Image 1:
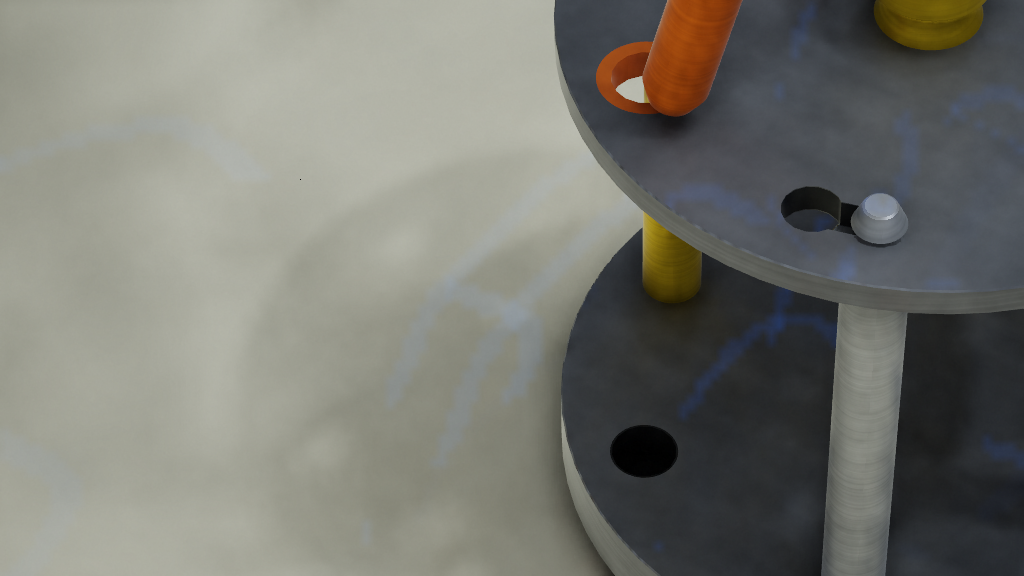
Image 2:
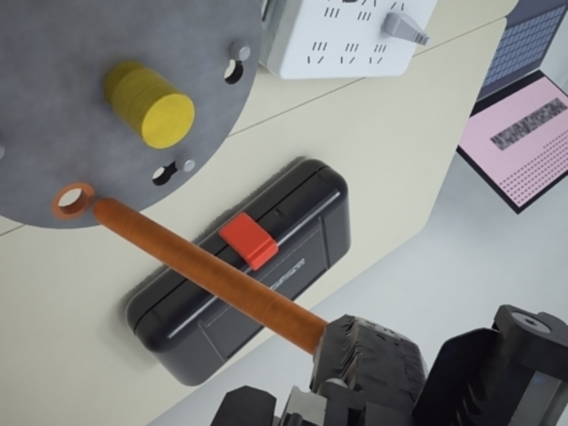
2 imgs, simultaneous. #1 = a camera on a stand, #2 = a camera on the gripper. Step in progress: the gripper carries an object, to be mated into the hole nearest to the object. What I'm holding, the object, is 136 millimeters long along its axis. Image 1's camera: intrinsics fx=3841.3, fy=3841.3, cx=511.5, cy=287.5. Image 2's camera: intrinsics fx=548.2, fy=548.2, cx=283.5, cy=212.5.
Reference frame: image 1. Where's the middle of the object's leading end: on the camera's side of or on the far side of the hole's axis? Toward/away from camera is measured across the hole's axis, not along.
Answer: Camera's side
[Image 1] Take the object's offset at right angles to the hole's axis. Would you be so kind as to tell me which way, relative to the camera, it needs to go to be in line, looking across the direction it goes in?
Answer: Away from the camera
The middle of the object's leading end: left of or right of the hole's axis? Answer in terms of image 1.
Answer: Right
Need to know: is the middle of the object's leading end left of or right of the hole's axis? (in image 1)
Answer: Right
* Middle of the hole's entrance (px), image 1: x=647, y=77
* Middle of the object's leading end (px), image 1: x=670, y=98
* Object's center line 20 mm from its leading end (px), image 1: x=697, y=20
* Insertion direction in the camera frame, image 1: [0.02, 0.67, 0.75]
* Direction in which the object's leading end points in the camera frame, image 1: [-0.20, 0.62, 0.76]
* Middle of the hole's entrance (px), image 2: x=73, y=201
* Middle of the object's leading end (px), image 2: x=101, y=207
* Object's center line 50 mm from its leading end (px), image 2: x=188, y=259
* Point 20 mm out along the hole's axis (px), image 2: x=98, y=230
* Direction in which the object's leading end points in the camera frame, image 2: [-0.80, -0.40, 0.44]
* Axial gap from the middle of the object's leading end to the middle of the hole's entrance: 4 mm
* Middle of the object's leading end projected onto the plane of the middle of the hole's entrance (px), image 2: x=95, y=201
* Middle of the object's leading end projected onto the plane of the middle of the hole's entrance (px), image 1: x=670, y=115
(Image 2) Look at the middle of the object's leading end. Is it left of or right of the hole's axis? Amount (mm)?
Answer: Right, 7 mm
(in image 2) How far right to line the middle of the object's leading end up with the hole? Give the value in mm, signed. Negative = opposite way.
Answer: -7
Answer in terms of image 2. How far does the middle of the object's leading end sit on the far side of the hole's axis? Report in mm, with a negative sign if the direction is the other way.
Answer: 8
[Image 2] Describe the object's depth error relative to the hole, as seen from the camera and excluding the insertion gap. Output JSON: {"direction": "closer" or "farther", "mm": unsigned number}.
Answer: {"direction": "farther", "mm": 8}
